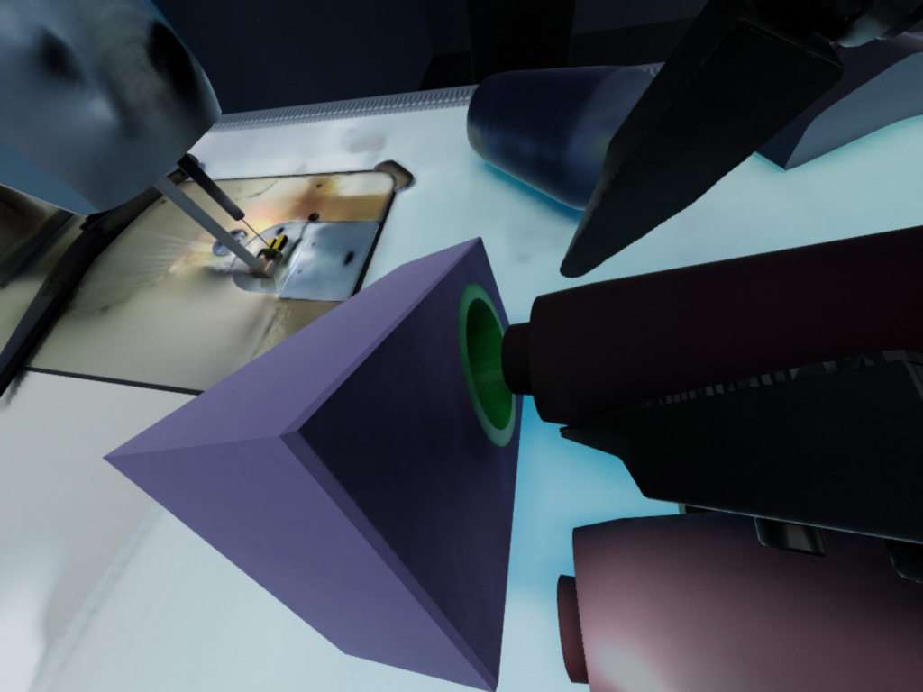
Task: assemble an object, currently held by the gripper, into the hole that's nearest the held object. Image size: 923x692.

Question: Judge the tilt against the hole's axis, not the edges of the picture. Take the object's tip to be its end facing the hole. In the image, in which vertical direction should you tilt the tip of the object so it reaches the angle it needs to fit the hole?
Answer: Down
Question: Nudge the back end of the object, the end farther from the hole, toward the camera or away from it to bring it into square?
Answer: Away from it
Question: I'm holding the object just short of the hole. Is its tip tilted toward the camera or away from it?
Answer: Away from the camera.
